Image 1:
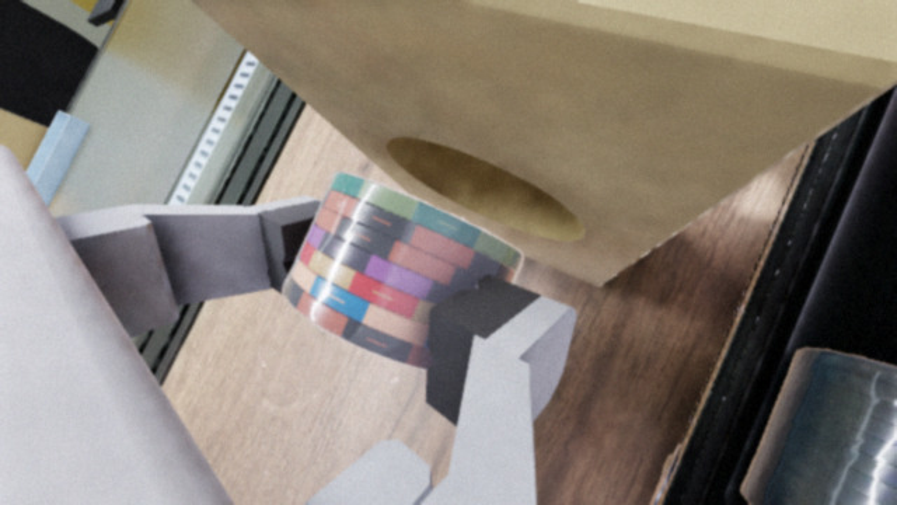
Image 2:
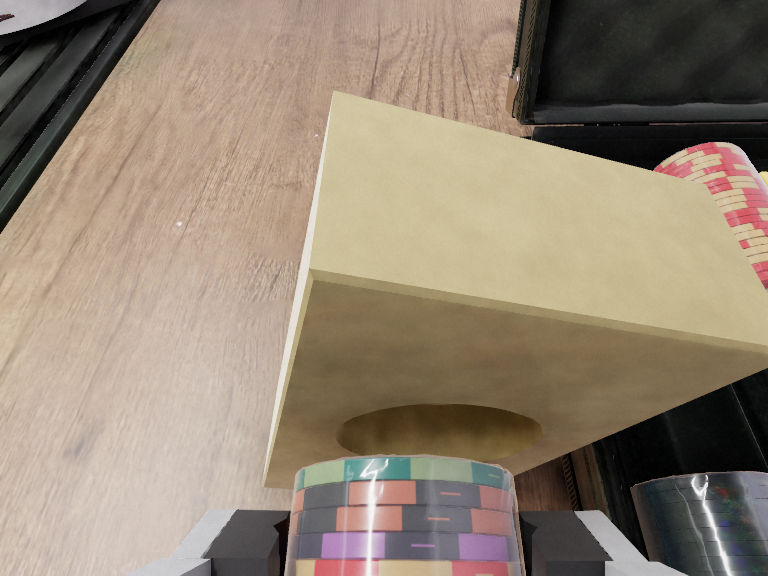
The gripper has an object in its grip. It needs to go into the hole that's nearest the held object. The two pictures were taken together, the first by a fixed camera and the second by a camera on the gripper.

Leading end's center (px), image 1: (432, 214)
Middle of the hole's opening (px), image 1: (482, 195)
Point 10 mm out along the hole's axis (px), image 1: (461, 240)
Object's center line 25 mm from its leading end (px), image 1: (383, 326)
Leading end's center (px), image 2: (403, 474)
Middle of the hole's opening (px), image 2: (437, 439)
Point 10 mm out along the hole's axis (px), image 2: (439, 491)
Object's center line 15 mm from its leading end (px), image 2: (404, 566)
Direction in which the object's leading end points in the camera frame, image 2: [0.01, -0.85, 0.53]
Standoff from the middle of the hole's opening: 0.0076 m
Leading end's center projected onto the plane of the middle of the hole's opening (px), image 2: (403, 435)
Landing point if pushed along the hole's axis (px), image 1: (448, 181)

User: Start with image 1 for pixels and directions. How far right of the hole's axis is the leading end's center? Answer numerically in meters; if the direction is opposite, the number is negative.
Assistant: -0.0077

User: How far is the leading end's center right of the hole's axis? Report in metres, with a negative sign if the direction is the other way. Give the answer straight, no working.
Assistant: -0.0077

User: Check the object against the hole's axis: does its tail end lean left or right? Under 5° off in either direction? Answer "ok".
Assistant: ok

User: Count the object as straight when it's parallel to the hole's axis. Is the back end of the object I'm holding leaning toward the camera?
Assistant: No.

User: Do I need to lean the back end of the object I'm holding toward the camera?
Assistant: Yes.

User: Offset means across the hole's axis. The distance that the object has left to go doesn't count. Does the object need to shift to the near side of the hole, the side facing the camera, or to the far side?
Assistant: near

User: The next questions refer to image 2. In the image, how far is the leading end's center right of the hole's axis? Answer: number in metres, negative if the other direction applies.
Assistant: -0.0070

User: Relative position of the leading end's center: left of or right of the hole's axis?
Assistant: Left
